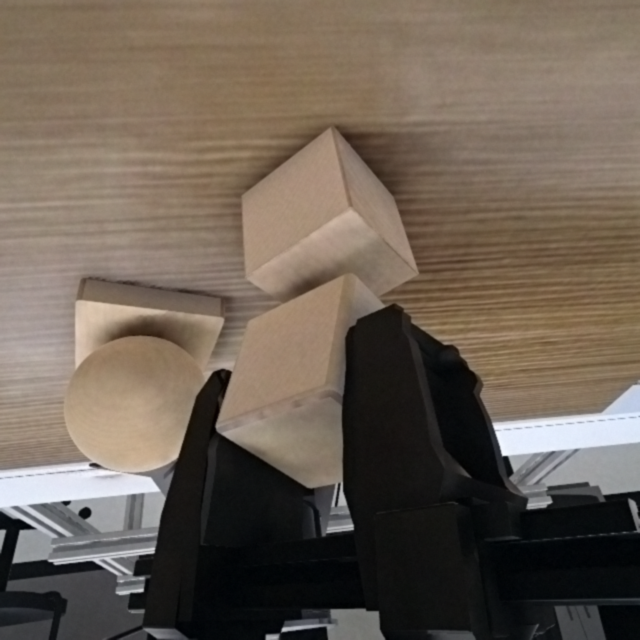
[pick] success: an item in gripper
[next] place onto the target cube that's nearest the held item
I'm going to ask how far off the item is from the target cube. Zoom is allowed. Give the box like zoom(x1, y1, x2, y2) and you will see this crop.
zoom(140, 200, 500, 560)
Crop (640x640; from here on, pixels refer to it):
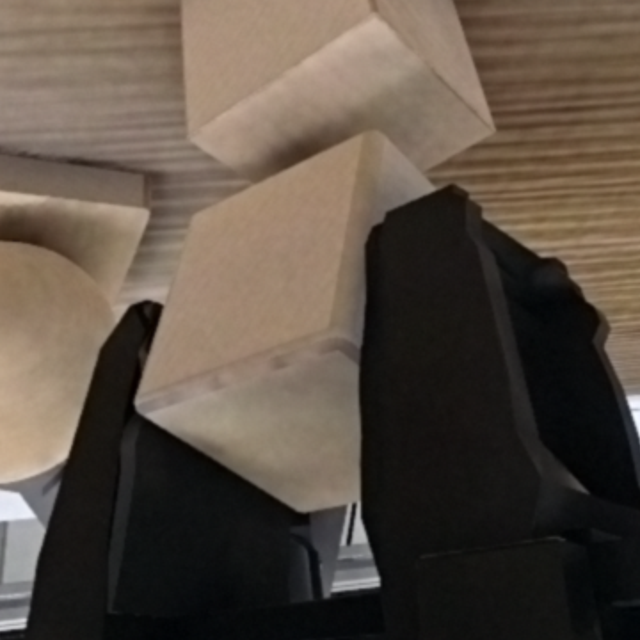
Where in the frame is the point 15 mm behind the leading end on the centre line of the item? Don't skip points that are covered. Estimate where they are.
(336,339)
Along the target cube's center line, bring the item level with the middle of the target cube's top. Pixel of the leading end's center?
(341,176)
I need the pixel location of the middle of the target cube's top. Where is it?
(345,137)
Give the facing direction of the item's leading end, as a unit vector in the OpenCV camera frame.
[0.15, -0.73, 0.66]
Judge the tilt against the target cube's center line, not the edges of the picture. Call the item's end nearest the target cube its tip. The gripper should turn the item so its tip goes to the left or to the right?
So the tip goes to the left.
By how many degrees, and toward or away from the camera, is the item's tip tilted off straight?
8 degrees, away from the camera.
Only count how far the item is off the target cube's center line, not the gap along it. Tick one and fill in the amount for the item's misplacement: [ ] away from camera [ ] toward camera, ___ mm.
Away from camera, 8.0 mm
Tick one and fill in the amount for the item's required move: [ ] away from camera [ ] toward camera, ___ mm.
Toward camera, 8.0 mm
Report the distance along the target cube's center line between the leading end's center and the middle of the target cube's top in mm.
11.5 mm
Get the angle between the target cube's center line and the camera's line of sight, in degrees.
49
